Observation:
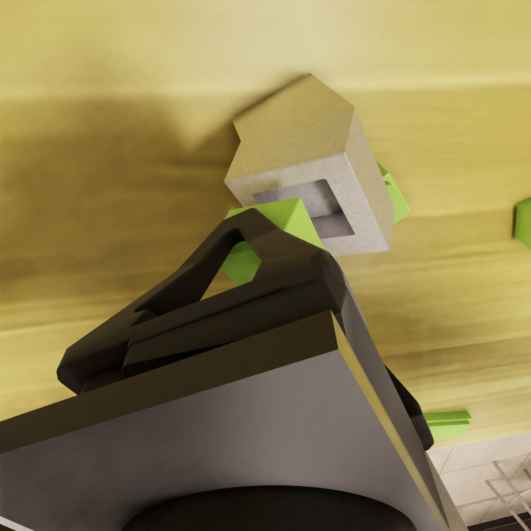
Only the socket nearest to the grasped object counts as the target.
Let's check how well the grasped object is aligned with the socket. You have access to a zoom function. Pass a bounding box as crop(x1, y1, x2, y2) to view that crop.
crop(190, 100, 420, 330)
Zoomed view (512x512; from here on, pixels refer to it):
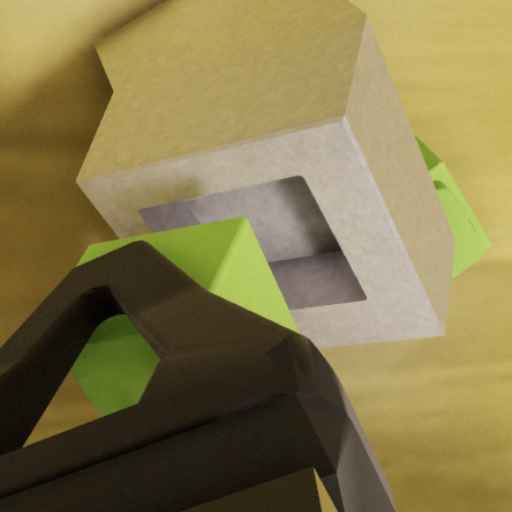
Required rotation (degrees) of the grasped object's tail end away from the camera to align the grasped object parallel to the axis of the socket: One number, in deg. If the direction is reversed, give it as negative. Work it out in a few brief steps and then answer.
If it were straight, the grasped object would be seen about 54° from end-on
It's seen about 46° from end-on
Its tail end leans 54 - 46 = 8° toward the camera, so its leading end points away from the camera
So: 8
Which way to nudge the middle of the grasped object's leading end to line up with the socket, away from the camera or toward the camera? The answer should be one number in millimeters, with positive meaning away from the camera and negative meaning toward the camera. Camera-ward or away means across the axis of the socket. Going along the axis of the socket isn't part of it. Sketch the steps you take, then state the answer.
Leading end at (200, 301), socket at (253, 255)
Gap along the axis ≈ 15.5 mm
Pushed straight in, it lands at (219, 236)
Its miss has a component of 9.0 px toward the camera
Scale that way ≈ 3.44 px/mm
Offset = 9.0 / 3.44 = 2.6 mm
So: 2.6
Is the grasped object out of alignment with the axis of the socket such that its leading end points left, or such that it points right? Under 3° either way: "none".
Right
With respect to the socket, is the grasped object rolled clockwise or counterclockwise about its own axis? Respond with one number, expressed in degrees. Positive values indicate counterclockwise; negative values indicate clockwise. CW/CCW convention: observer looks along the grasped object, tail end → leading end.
0
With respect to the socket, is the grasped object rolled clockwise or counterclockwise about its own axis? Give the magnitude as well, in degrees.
0°
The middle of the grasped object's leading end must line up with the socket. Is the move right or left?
Right
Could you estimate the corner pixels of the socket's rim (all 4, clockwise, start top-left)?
(136, 209), (302, 174), (368, 300), (215, 319)
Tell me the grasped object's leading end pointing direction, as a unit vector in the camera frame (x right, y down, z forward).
[0.34, -0.70, 0.63]
